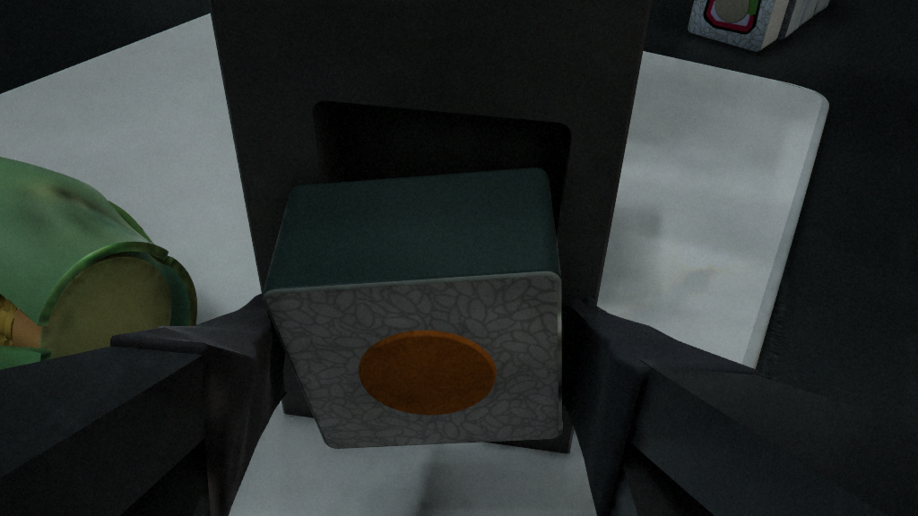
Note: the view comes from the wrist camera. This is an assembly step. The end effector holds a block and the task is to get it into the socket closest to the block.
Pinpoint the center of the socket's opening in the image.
(438, 220)

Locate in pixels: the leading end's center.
(432, 262)

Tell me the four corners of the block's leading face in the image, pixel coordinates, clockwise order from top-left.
(287, 180), (547, 160), (551, 328), (342, 341)

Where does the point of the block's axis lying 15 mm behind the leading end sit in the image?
(429, 336)

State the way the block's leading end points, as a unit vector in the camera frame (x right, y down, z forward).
[0.01, -0.71, 0.71]

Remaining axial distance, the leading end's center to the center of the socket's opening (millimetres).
5.7 mm

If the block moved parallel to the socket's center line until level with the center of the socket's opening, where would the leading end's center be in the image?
(438, 241)

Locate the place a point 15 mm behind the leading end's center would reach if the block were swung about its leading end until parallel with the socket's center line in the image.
(413, 326)

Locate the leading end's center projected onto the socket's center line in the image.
(432, 241)

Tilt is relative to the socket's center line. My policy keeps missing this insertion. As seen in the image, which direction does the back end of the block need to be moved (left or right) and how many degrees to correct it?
Left, 10.3 degrees

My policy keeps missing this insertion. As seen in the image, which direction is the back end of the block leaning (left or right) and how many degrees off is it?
Right, 10.3 degrees

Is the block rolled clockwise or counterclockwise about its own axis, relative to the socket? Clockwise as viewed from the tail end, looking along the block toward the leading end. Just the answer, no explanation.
counterclockwise

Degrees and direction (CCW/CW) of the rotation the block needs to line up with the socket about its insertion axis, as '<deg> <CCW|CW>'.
6.6 CW

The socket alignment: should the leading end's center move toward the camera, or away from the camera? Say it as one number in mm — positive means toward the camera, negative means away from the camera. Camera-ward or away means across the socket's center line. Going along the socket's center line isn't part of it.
3.9

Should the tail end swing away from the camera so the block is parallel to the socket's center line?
no

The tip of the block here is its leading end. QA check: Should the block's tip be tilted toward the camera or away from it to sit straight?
The tip should be tilted 5.3° away from the camera.

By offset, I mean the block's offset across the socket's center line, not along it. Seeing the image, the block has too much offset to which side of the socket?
The right

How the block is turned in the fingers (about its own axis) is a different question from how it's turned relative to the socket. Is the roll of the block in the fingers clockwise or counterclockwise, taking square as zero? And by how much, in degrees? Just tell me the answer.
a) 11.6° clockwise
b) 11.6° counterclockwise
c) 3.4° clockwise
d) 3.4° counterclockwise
b

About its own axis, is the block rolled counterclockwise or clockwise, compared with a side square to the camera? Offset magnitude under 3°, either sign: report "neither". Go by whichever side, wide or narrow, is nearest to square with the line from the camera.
counterclockwise
